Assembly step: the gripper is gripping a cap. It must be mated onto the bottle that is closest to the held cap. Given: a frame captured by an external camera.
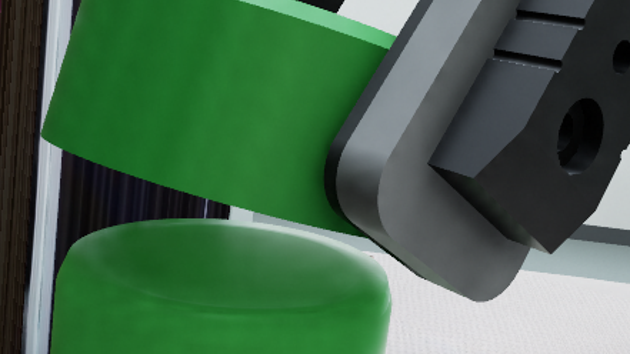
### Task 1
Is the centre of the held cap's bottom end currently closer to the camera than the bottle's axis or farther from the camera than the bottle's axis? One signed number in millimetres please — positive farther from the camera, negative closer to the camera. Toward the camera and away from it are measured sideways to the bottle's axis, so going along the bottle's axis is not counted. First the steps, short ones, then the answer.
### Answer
Leading end at (244,187), bottle at (233,260)
Gap along the axis ≈ 8.0 mm
Pushed straight on, it lands at (236,261)
Its miss has a component of 0.8 px closer to the camera
Scale that way ≈ 2.94 px/mm
Offset = 0.8 / 2.94 = 0.3 mm
So: -0.3
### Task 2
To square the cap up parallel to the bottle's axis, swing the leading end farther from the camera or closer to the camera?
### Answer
farther
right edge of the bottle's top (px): (391,273)
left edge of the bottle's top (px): (65,246)
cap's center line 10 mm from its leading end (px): (272,93)
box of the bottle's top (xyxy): [62, 217, 391, 319]
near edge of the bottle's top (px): (226,319)
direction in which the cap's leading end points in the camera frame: [-0.28, 0.96, -0.03]
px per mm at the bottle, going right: 9.8
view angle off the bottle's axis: 72°
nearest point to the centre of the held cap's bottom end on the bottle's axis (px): (242,186)
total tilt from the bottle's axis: 13°
